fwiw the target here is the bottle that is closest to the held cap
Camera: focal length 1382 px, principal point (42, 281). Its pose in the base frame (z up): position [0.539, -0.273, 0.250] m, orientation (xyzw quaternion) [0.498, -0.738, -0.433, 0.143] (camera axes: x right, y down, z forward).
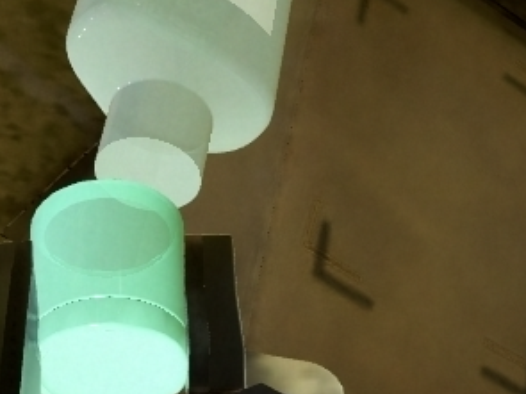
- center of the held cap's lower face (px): (106, 228)
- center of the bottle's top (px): (147, 175)
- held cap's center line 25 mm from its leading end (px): (108, 369)
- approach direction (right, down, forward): [0.22, -0.78, 0.58]
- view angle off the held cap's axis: 51°
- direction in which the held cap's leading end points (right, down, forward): [0.02, -0.80, 0.60]
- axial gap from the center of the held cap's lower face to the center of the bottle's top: 20.7 mm
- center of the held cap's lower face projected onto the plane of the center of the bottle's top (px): (132, 127)
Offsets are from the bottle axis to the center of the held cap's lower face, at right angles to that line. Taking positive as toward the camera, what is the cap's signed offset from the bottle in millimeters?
+10.1 mm
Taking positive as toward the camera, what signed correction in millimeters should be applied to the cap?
-10.1 mm
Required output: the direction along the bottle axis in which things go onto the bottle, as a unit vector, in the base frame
[0.00, 0.00, -1.00]
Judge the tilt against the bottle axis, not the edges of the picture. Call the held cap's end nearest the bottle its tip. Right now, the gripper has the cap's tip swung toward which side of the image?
Left
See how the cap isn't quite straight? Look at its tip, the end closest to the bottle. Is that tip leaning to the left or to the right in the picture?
Left
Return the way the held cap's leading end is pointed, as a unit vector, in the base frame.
[0.09, 0.18, -0.98]
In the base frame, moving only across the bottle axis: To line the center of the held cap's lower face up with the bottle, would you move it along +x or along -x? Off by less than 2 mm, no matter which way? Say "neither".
-x
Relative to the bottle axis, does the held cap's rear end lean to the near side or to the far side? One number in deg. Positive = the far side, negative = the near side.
-2
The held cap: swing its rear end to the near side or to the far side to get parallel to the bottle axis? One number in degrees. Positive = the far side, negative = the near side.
2
